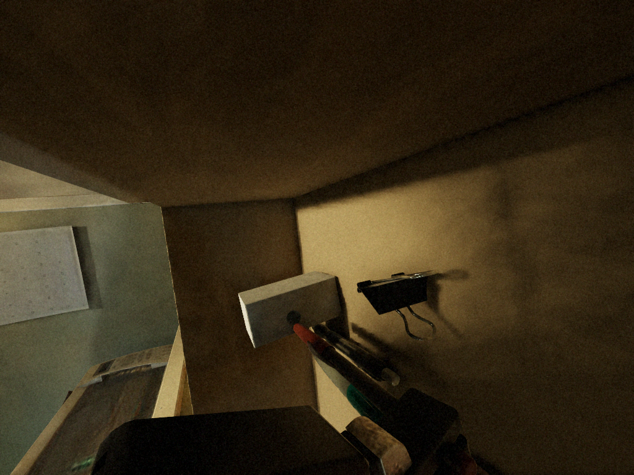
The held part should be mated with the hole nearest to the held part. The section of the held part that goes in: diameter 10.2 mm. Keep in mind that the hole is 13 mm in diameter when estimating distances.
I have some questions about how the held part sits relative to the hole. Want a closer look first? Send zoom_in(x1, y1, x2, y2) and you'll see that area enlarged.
zoom_in(250, 270, 350, 370)
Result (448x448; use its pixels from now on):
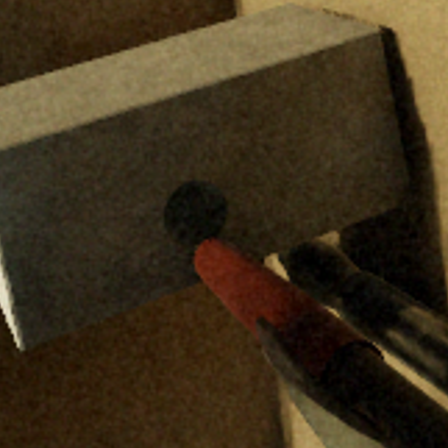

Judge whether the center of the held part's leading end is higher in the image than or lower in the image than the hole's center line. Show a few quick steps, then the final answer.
Leading end at (212, 257), hole at (195, 213)
Gap along the axis ≈ 8.2 mm
Pushed straight in, it lands at (198, 243)
Its miss has a component of 31.0 px toward the bottom of the picture
Scale that way ≈ 5.16 px/mm
Offset = 31.0 / 5.16 = 6.0 mm
Answer: lower

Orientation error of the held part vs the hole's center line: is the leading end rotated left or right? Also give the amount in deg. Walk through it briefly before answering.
Leading end at (212, 257)
50 mm back along its center line: (336, 362)
If it were straight, that would be at (320, 363)
The difference has a component of 16.6 px right
At about 6.24 px/mm, that's 16.6 / 6.24 = 2.7 mm
Its tail end leans asin(2.7 / 50) = 3° that way, so its leading end points left
Answer: 3 deg left
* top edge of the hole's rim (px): (195, 179)
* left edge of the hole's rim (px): (163, 217)
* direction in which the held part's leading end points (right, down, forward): [-0.44, 0.00, 0.90]
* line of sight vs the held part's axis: 29 deg
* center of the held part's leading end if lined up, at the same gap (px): (209, 225)
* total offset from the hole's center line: 6.0 mm
